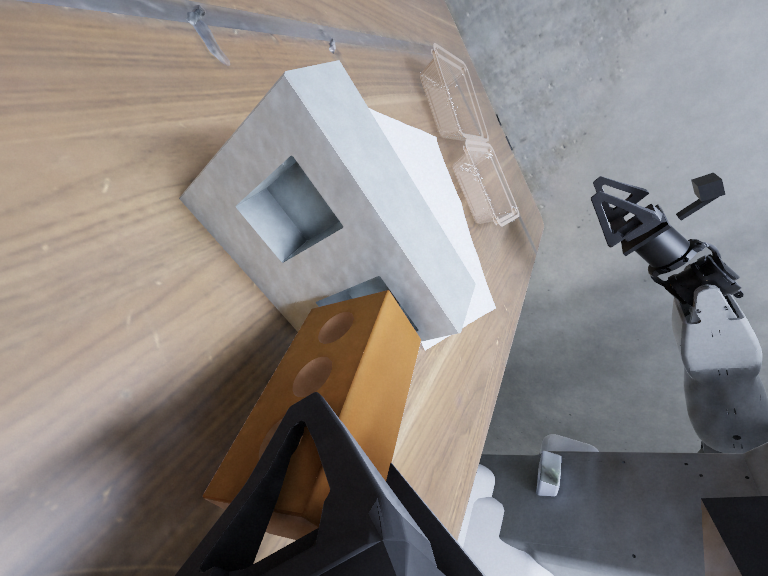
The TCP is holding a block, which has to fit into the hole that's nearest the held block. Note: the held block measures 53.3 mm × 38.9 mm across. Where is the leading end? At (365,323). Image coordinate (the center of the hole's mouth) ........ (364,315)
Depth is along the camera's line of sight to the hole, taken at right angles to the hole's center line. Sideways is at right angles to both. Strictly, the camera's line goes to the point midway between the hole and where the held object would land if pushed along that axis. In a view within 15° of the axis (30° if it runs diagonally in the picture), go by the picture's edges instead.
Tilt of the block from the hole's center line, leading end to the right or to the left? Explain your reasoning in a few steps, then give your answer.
Leading end at (365,323)
50 mm back along its center line: (333,403)
If it were straight, that would be at (320,395)
The difference has a component of 15.3 px to the right
At about 2.18 px/mm, that's 15.3 / 2.18 = 7.0 mm
Its tail end leans asin(7.0 / 50) = 8° that way, so its leading end points to the left
Answer: Left
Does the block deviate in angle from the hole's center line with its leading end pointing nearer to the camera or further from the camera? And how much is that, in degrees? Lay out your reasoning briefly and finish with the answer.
If it were straight, the block would be seen about 50° from end-on
It's seen about 52° from end-on
Its tail end leans 52 - 50 = 2° further from the camera, so its leading end points nearer to the camera
Answer: Nearer, 2°
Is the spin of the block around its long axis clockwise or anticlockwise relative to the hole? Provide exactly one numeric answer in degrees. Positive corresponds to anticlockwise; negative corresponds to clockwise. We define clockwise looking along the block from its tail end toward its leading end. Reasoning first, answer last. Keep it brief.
Across its leading end, its midline runs from (347,299) to (382,344)
Matched to the hole, that would run from (343,300) to (386,343)
So it's rolled about 8° clockwise
Answer: -8
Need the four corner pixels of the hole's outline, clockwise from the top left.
(314,302), (379,275), (419,330), (352,347)
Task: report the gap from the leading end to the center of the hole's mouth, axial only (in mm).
6.8 mm
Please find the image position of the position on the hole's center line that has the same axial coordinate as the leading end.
(359,323)
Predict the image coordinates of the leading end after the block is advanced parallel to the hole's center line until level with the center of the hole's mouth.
(370,315)
